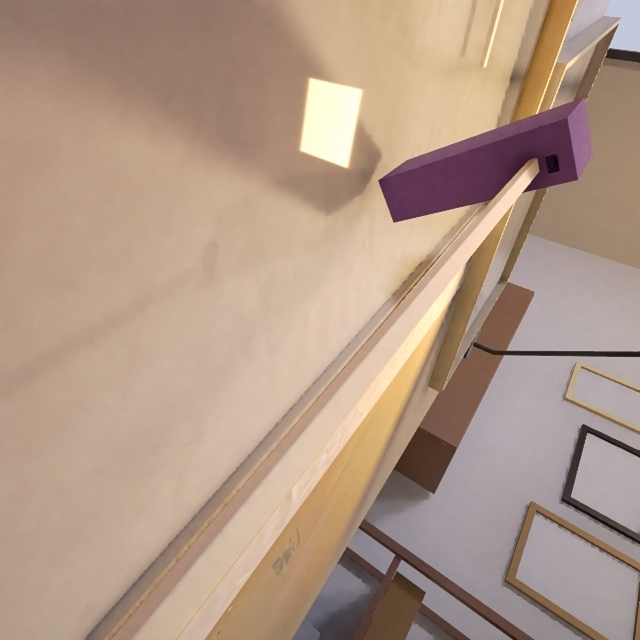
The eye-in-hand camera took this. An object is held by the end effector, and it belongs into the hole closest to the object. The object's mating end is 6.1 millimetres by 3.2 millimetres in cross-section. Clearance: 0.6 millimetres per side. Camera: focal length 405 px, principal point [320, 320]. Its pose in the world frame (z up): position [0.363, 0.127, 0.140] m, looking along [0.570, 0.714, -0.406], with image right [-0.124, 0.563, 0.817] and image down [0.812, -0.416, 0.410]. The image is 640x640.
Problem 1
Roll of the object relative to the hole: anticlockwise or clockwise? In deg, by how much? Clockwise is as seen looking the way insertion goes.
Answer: Clockwise, 1°

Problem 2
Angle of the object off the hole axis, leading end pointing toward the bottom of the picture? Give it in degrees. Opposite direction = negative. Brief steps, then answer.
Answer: Leading end at [534, 165]
50 mm back along its center line: [496, 211]
If it were straight, that would be at [496, 213]
The difference has a component of 1.8 px toward the top of the picture
At about 2.8 px/mm, that's 1.8 / 2.8 = 0.6 mm
Its rear end leans asin(0.6 / 50) = 1° that way, so its leading end points toward the bottom of the picture
So: 1

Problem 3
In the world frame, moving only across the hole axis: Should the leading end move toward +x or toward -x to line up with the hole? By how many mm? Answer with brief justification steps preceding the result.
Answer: Move to the right ≈ 6.2 mm, along [-0.02, 0.00, 1.00]
Move toward the bottom of the picture ≈ -1.8 mm, along [0.98, 0.18, 0.02]
x: 6.2 × -0.02 + -1.8 × 0.98 = -1.9 mm
So: -x, 1.9 mm

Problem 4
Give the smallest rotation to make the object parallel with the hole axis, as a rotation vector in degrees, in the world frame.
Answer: [0, 0, 1]

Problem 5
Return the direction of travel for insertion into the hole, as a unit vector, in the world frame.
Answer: [-0.18, 0.98, 0.00]

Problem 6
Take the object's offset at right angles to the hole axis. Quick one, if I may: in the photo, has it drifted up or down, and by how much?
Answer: Down, 1.8 mm

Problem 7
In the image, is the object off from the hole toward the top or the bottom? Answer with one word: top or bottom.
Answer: bottom

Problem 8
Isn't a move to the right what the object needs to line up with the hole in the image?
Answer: Yes

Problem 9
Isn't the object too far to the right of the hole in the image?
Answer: No
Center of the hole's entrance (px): [552, 163]
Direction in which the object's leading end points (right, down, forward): [0.58, -0.55, 0.61]
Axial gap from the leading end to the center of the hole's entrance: 1.4 mm
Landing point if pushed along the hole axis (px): [534, 164]
